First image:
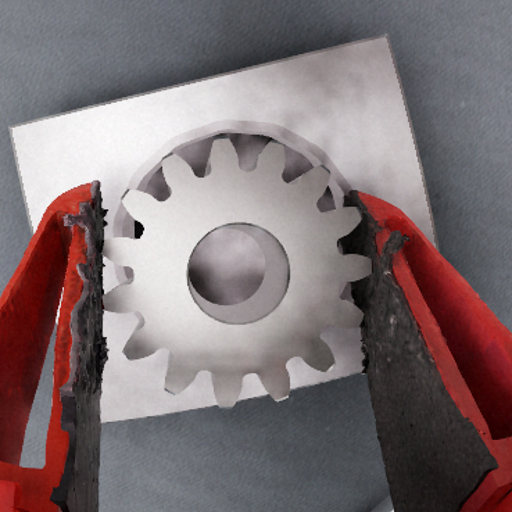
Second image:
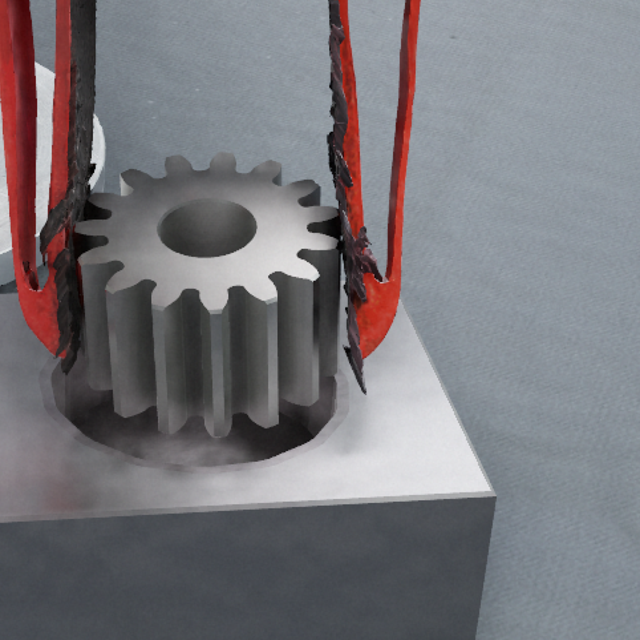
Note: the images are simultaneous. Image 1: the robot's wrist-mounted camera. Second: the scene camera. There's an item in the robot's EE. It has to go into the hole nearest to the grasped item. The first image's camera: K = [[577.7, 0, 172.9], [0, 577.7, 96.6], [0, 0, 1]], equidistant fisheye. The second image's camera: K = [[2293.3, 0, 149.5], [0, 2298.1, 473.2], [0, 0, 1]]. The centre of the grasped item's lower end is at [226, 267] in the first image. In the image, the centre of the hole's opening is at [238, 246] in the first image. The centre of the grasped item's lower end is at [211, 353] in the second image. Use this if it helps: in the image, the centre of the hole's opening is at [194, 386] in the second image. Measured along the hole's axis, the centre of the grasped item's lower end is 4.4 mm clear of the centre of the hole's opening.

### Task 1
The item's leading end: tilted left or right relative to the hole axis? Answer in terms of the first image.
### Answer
left

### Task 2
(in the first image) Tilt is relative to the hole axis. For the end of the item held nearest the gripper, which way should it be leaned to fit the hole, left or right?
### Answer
left

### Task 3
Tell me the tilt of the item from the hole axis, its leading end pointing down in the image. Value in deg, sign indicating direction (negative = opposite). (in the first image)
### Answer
9

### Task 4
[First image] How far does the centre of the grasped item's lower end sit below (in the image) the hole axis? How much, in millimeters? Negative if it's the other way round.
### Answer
3.4
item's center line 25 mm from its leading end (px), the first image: [238, 273]
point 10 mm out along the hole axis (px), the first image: [239, 254]
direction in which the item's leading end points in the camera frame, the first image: [0.02, 0.25, 0.97]
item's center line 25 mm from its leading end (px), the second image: [207, 229]
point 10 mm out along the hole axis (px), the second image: [197, 333]
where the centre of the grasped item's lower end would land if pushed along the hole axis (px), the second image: [209, 376]
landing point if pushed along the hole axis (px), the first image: [226, 262]

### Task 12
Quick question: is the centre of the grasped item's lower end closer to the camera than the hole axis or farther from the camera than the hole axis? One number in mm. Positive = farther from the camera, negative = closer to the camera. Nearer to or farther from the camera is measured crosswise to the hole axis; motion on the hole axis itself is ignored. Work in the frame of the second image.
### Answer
3.3

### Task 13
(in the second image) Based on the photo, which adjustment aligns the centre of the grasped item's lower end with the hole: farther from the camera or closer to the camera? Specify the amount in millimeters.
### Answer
closer, 3.3 mm
